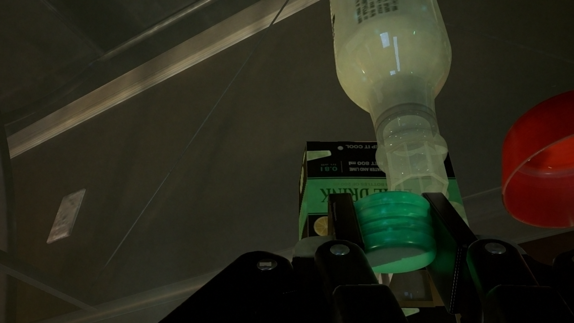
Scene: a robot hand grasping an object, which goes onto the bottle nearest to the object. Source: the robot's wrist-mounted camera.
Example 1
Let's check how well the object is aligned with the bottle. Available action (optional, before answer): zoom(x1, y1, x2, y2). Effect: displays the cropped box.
zoom(260, 113, 470, 323)
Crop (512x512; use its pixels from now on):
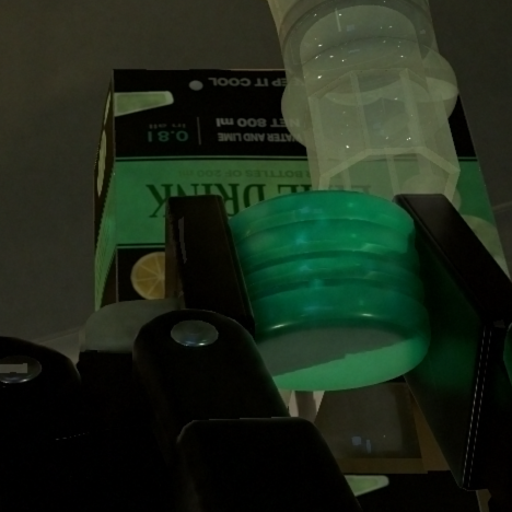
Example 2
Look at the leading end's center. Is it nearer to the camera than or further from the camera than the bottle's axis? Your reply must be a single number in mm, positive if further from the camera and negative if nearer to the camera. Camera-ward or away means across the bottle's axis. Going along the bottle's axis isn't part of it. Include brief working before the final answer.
Leading end at [314, 232], bottle at [386, 190]
Gap along the axis ≈ 10.7 mm
Pushed straight on, it lands at [304, 167]
Its miss has a component of 34.6 px nearer to the camera
Scale that way ≈ 4.29 px/mm
Offset = 34.6 / 4.29 = 8.1 mm
Answer: -8.1
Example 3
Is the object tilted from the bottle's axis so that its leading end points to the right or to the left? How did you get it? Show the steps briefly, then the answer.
Leading end at [314, 232]
10 mm back along its center line: [321, 303]
If it were straight, that would be at [323, 298]
The difference has a component of 3.0 px to the left
At about 8.07 px/mm, that's 3.0 / 8.07 = 0.4 mm
Its rear end leans asin(0.4 / 10) = 2° that way, so its leading end points to the right
Answer: Right
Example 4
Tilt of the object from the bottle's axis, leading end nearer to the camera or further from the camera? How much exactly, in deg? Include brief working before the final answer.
Leading end at [314, 232]
10 mm back along its center line: [321, 303]
If it were straight, that would be at [323, 298]
The difference has a component of 5.8 px further from the camera
At about 4.14 px/mm, that's 5.8 / 4.14 = 1.4 mm
Its rear end leans asin(1.4 / 10) = 8° that way, so its leading end points nearer to the camera
Answer: Nearer, 8 degrees
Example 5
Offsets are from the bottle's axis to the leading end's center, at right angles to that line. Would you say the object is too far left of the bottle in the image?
Yes
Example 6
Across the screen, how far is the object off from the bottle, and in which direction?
10.3 mm to the left
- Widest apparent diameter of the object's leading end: 200 px
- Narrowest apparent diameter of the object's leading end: 86 px
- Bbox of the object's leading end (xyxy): [215, 186, 415, 273]
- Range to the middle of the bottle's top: 17.8 cm
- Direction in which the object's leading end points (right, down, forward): [0.01, -0.85, 0.52]
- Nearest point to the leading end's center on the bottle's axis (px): [398, 254]
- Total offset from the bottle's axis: 13.1 mm
